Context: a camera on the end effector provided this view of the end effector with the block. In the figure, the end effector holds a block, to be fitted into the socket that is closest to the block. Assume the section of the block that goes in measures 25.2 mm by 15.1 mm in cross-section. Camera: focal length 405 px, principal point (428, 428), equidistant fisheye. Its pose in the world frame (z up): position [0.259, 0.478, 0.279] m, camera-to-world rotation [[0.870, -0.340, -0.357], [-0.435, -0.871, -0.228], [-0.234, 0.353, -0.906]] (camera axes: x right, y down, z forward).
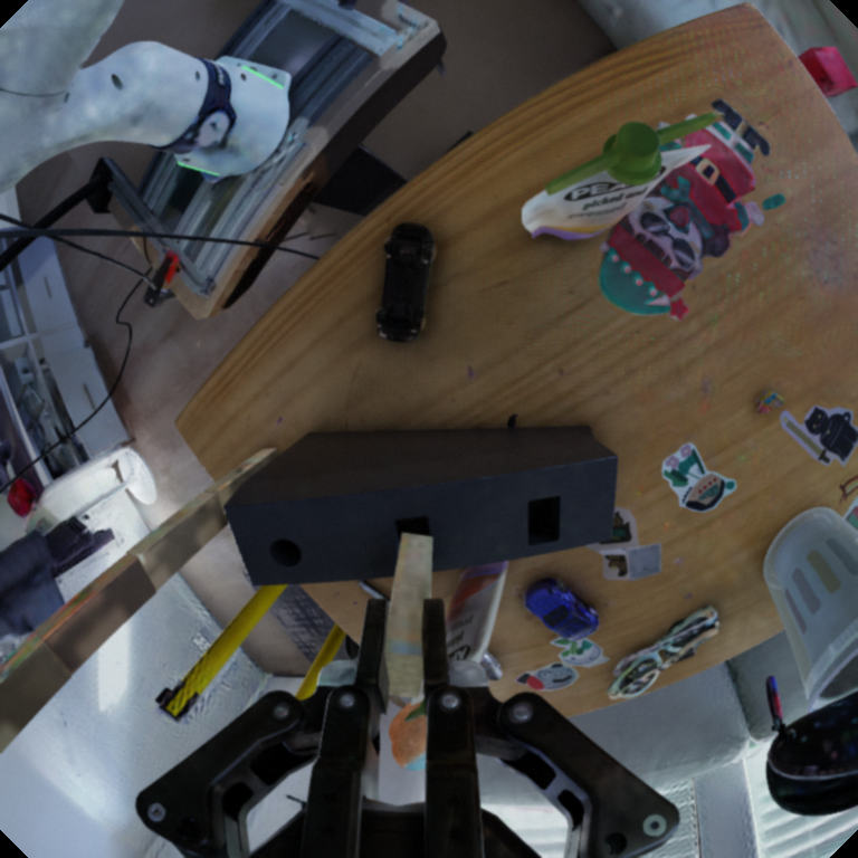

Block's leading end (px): (413, 555)
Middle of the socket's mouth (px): (413, 541)
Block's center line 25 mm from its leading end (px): (410, 587)
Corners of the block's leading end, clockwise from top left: (401, 531), (433, 536), (425, 577), (395, 572)
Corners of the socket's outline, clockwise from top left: (391, 520), (427, 516), (433, 560), (400, 564)
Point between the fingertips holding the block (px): (406, 616)
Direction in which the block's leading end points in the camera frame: [0.03, -0.29, 0.96]
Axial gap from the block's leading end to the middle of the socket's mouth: 12.6 mm
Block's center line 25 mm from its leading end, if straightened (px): (415, 587)
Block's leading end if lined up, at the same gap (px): (414, 555)
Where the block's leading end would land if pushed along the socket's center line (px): (413, 541)

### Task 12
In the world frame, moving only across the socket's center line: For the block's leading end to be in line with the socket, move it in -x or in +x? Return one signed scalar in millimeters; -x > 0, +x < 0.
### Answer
-0.1

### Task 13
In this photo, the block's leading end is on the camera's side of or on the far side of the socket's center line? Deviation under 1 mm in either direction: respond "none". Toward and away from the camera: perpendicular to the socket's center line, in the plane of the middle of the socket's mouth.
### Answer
none

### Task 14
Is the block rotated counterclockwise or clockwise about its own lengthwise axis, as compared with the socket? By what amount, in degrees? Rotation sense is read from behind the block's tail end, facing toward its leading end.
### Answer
15° clockwise

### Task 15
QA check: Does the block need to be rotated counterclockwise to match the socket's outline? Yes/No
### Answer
Yes

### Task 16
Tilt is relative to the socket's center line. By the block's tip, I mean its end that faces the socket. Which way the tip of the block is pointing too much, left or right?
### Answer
It points too much to the right.

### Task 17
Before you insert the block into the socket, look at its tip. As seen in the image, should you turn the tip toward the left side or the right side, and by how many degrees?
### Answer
The left side, 5 degrees

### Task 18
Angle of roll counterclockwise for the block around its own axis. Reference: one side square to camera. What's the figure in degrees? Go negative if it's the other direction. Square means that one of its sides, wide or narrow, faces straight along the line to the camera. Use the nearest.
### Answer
-3

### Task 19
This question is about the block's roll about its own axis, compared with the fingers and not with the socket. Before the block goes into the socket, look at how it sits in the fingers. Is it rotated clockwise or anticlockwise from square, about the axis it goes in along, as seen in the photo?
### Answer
It's rotated clockwise from square.

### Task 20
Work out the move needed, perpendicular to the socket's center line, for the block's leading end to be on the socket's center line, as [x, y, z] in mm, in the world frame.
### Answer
[0.1, 0.1, 0.0]

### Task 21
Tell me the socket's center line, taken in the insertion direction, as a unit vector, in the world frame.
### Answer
[-0.30, 0.06, -0.95]

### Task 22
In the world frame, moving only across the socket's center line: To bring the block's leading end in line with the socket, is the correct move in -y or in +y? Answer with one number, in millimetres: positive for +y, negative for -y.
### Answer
+0.1
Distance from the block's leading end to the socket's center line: 0.1 mm
